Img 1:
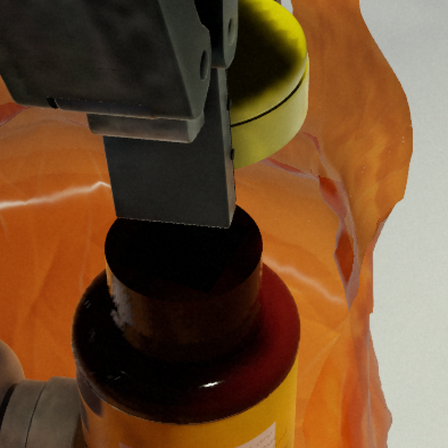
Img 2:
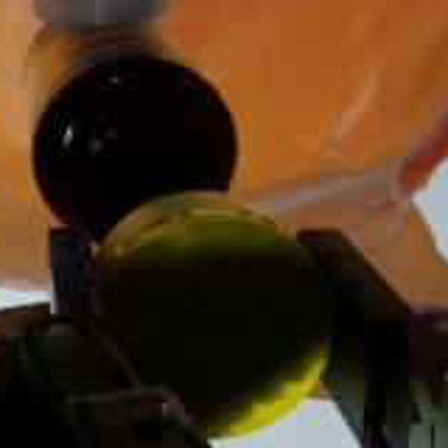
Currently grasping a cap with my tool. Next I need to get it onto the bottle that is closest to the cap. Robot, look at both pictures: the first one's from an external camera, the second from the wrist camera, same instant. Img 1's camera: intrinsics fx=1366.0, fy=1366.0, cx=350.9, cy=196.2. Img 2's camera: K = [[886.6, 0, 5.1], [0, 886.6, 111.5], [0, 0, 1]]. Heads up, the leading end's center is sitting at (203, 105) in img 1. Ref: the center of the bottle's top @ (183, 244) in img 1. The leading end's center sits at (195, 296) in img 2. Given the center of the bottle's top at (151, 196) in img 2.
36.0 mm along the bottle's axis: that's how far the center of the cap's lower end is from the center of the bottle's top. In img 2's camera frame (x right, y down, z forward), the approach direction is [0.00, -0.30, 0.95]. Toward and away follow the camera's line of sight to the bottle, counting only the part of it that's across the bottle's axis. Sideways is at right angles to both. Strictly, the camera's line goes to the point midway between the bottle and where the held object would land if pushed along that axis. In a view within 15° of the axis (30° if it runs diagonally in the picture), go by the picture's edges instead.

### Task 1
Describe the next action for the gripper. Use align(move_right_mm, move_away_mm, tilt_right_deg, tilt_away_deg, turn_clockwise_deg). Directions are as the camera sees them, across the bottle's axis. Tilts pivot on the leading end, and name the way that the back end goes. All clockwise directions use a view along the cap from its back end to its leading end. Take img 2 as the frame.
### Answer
align(-0.7, -4.8, -1, 4, 0)
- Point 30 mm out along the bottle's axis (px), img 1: (180, 134)
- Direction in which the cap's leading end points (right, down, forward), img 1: [0.01, 0.74, 0.68]
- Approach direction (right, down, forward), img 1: [-0.06, 0.73, 0.68]
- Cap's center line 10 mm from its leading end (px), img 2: (208, 322)
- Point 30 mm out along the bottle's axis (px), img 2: (176, 260)
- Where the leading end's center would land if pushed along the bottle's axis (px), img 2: (161, 213)
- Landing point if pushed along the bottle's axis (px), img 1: (206, 239)
